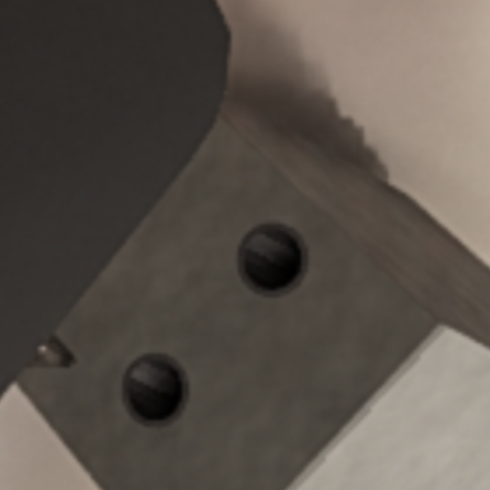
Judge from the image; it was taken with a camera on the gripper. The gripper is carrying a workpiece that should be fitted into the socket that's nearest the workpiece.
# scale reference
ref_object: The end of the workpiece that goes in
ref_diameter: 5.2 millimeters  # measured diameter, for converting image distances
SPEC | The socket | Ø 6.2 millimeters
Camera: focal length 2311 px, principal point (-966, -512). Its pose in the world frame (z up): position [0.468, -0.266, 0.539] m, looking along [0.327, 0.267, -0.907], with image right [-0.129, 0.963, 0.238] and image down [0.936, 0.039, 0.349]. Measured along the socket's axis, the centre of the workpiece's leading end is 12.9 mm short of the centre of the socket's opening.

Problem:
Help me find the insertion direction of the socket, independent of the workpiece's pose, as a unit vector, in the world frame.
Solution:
[0.43, 0.90, 0.00]
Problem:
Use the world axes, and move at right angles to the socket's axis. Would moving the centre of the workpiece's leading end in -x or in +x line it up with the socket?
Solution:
-x
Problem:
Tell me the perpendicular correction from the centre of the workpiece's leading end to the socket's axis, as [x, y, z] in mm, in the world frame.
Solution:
[-0.7, 0.4, -0.2]
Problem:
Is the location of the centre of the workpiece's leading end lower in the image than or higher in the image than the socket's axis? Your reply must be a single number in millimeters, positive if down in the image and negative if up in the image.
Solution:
0.8
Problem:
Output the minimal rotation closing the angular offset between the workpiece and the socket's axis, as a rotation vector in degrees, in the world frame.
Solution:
[0, 0, 0]
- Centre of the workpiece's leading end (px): (70, 360)
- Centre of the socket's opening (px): (154, 389)
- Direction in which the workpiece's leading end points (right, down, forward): [0.81, 0.44, 0.38]
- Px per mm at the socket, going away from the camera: 9.1
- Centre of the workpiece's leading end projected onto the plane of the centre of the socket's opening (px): (151, 397)
